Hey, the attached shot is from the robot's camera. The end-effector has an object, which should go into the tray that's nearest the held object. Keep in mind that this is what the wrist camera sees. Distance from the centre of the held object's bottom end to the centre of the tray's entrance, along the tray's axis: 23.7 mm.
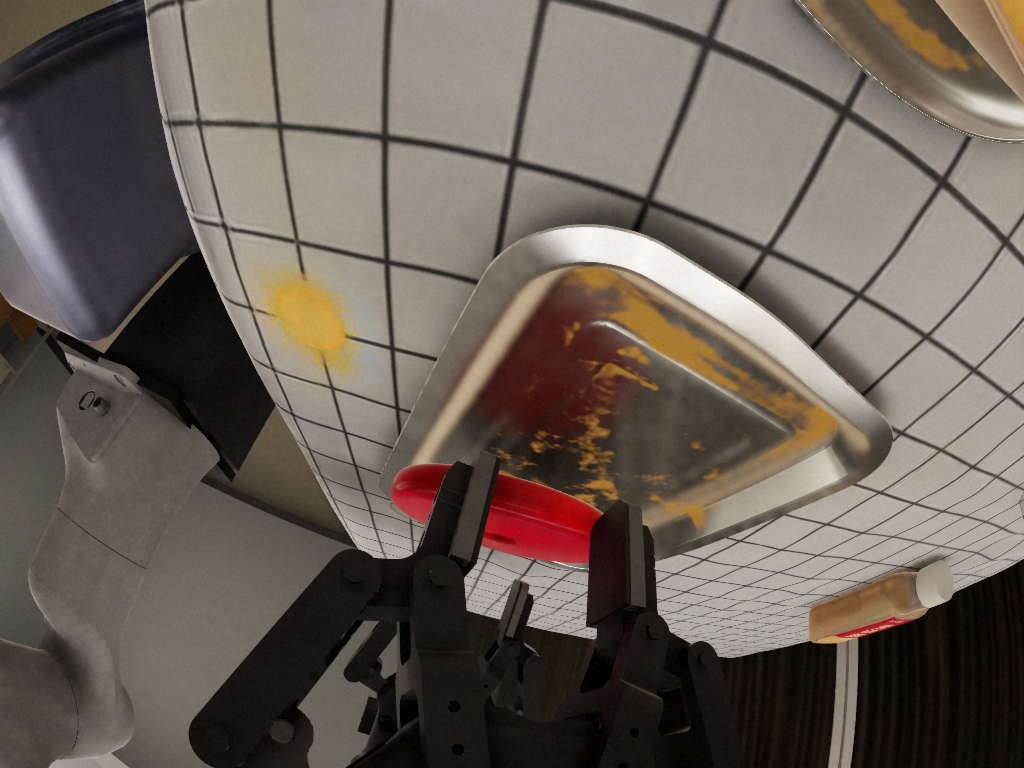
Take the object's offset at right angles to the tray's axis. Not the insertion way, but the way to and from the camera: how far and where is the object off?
20.6 mm too close to the camera
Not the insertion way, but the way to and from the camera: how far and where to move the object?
20.6 mm farther from the camera
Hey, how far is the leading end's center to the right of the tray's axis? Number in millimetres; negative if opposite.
-35.1
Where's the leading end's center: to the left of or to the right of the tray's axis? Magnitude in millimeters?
left, 35.1 mm
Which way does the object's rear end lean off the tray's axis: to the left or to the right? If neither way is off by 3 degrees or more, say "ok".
ok
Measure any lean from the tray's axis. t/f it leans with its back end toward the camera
false
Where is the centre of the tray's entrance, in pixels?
(586, 493)
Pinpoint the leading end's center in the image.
(506, 506)
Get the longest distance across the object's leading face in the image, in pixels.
221 px
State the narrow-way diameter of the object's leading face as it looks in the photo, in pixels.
54 px
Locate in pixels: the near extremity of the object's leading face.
(500, 470)
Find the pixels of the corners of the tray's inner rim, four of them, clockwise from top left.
(560, 229), (887, 455), (591, 574), (388, 499)
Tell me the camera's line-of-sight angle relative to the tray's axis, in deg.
64 degrees
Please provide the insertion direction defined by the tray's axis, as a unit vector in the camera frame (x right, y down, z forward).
[0.23, -0.76, 0.61]
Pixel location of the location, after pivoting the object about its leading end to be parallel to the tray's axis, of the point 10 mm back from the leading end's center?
(500, 527)
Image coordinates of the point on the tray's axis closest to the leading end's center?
(578, 537)
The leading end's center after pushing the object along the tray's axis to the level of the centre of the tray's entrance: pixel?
(518, 460)
